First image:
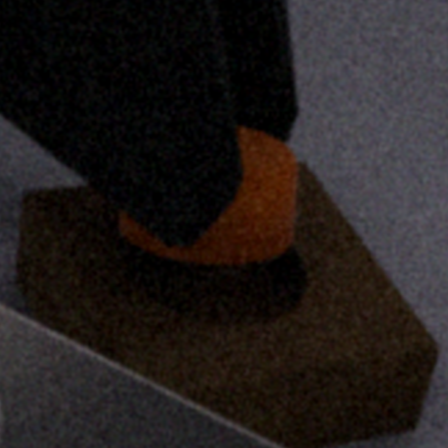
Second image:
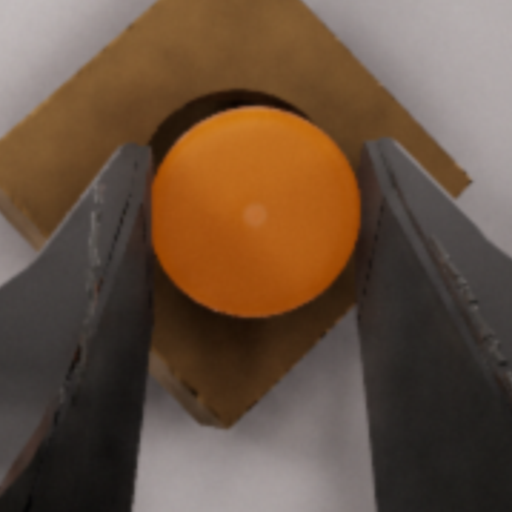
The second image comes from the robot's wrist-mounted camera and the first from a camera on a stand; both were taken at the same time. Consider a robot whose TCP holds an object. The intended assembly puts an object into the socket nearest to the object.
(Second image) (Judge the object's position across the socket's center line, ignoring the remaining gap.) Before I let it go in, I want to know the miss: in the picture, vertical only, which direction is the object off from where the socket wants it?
Down

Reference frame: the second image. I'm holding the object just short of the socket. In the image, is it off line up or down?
down

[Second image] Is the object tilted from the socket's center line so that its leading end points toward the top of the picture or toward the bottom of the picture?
up

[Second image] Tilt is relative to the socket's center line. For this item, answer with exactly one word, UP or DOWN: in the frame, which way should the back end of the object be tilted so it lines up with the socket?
UP

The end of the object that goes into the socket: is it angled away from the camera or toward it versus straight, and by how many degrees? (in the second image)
Away from the camera, 16°

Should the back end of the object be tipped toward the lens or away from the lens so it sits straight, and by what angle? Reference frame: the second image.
Away from the lens, 16°

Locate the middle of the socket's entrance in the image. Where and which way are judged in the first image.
(215,264)

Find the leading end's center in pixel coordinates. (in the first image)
(206,232)

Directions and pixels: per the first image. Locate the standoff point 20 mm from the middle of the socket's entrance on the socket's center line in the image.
(241,131)

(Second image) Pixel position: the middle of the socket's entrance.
(240,193)

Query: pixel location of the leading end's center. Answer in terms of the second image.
(253,206)

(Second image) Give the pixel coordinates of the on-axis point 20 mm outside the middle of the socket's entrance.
(291,171)

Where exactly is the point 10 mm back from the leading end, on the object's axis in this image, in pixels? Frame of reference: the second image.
(254,214)

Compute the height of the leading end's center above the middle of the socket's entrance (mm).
4.5 mm

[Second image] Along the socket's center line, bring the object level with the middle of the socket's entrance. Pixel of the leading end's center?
(242,210)

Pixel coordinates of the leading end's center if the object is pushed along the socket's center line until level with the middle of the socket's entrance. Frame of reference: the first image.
(201,260)

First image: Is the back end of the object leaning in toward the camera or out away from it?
away
